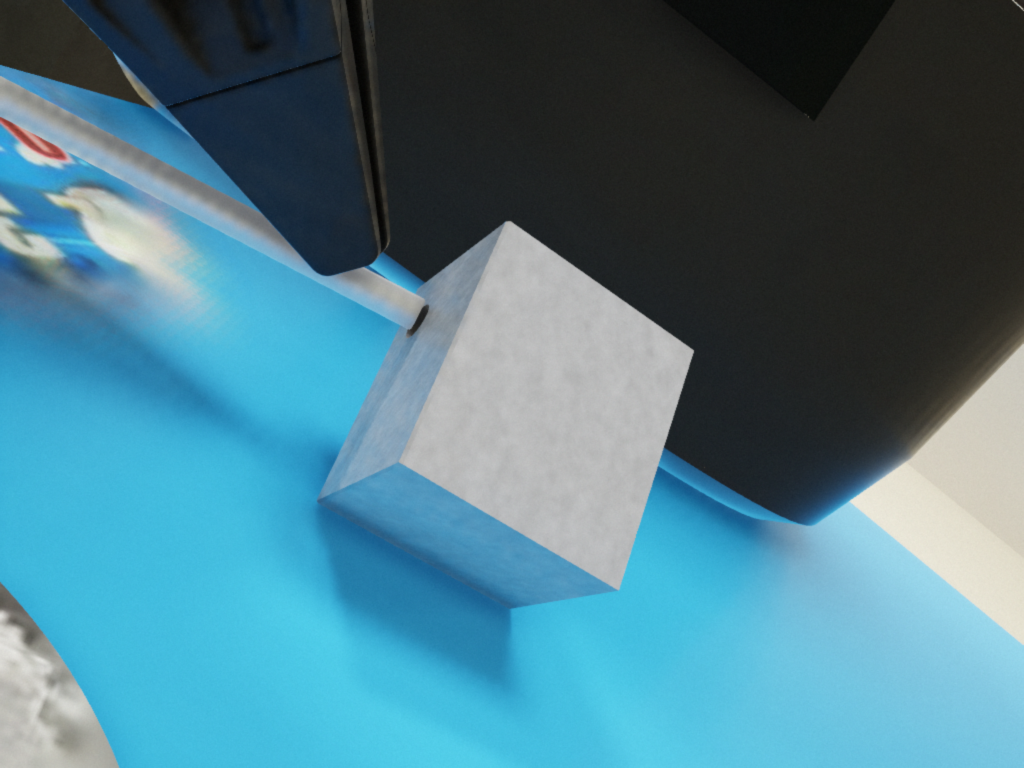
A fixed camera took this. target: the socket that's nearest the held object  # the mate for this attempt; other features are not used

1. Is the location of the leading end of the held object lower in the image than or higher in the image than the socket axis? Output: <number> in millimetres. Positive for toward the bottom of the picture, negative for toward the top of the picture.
-1.0

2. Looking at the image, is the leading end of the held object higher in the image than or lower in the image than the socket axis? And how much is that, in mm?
1.0 mm higher
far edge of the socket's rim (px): [413, 318]
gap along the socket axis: 0.8 mm

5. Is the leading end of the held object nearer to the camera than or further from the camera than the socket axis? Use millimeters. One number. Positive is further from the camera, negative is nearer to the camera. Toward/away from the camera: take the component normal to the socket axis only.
-1.5

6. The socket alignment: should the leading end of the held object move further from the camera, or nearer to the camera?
further
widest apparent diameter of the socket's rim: 40 px
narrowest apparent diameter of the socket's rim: 9 px
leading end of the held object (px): [418, 315]
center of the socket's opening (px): [417, 321]
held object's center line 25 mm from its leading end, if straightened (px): [294, 235]
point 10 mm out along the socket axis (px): [369, 290]

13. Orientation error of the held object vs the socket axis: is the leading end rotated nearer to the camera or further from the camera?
nearer

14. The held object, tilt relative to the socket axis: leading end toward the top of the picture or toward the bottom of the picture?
up

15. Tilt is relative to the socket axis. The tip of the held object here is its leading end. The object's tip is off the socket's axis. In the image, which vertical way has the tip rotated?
Up
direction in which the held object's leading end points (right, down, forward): [0.88, 0.46, 0.11]
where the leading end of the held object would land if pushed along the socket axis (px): [422, 317]
